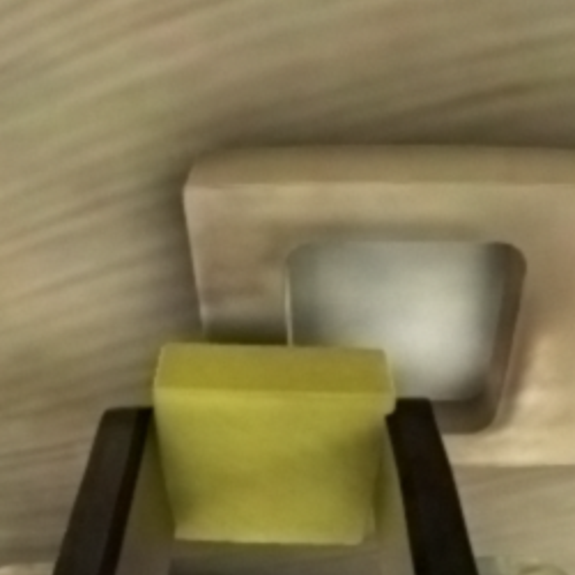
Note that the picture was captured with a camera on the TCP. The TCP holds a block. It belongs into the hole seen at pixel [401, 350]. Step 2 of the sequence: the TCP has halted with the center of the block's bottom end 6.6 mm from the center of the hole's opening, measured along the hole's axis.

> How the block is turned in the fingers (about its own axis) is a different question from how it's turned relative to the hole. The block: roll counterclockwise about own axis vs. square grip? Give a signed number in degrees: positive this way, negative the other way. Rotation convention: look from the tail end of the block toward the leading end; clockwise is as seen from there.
-5.9

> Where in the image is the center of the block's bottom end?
(270, 425)

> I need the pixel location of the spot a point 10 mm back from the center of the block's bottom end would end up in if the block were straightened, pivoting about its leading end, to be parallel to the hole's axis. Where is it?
(265, 477)

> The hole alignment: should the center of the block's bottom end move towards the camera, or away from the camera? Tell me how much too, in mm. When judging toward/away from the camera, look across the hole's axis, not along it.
9 mm towards

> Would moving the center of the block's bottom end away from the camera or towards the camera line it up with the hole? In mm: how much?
9 mm towards

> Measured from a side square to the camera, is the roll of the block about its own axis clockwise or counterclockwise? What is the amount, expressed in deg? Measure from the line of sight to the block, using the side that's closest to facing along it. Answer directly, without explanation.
1.9° clockwise

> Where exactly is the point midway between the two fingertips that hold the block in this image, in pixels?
(271, 445)

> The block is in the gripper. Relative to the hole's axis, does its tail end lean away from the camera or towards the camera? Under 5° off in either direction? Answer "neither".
neither

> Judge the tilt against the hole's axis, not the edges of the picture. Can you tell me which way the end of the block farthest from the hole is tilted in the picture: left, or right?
Right

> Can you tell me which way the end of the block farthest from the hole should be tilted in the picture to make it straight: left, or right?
Left

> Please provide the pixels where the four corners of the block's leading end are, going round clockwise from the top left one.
(162, 338), (387, 345), (358, 494), (175, 489)

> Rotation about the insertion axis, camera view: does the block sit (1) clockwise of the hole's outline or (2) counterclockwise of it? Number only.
1

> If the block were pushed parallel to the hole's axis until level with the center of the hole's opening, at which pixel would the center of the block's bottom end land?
(273, 395)

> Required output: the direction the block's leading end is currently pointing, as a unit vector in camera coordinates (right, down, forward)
[0.05, -0.60, 0.80]

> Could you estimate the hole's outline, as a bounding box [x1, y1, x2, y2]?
[281, 243, 531, 436]

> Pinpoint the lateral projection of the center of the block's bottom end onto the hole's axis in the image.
(405, 380)
